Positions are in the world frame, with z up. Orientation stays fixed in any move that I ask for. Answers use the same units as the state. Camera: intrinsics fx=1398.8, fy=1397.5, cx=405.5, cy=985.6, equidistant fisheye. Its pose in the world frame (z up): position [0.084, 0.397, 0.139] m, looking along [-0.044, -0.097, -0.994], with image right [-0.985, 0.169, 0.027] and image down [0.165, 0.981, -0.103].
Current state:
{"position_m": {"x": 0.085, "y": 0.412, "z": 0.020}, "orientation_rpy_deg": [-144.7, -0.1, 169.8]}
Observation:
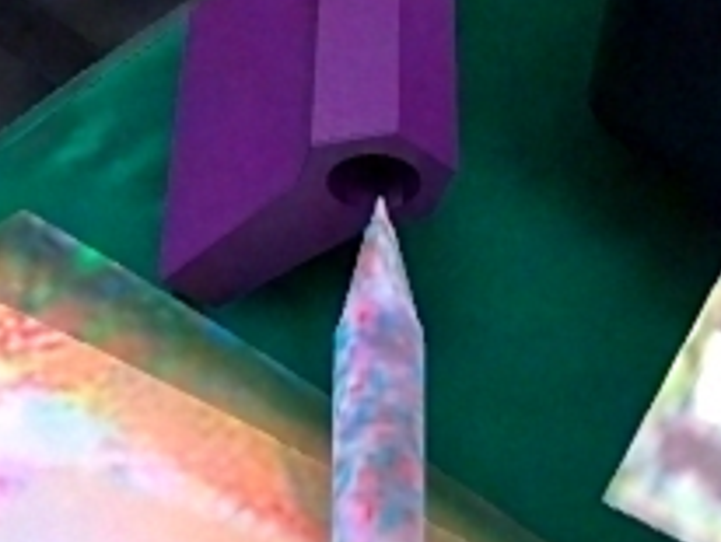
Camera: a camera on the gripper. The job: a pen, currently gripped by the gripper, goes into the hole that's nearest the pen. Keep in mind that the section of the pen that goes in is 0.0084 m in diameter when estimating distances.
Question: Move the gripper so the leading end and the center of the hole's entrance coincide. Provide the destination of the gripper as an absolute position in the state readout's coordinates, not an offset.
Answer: {"x": 0.085, "y": 0.409, "z": 0.020}
